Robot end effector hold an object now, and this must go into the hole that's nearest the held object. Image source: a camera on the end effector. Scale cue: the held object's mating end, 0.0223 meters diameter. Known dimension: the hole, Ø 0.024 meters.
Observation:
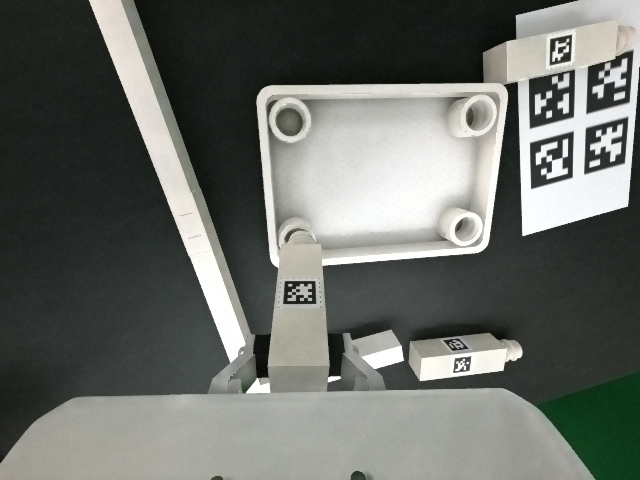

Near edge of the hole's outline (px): [294, 228]
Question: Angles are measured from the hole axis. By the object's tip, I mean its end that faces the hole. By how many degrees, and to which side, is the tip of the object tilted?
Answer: 9° to the right
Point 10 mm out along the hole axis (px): [298, 244]
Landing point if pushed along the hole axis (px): [300, 237]
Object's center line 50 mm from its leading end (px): [300, 280]
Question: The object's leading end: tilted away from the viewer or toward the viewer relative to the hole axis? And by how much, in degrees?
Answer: Toward, 18 degrees
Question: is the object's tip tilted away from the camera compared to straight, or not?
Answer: no
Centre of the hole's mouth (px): [297, 241]
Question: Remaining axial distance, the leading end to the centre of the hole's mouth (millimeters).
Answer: Unclear from this far: probably 3 to 30 mm. A closer look would help.
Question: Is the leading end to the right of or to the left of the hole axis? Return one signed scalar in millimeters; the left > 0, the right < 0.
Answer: -3.2
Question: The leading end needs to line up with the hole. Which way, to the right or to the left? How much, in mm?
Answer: Left, 3.2 mm
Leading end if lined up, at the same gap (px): [298, 244]
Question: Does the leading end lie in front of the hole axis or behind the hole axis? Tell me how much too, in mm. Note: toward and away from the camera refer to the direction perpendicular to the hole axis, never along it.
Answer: In front, 3.3 mm
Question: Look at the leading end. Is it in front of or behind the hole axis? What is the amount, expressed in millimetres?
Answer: In front, 3.3 mm
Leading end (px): [301, 239]
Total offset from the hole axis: 4.6 mm
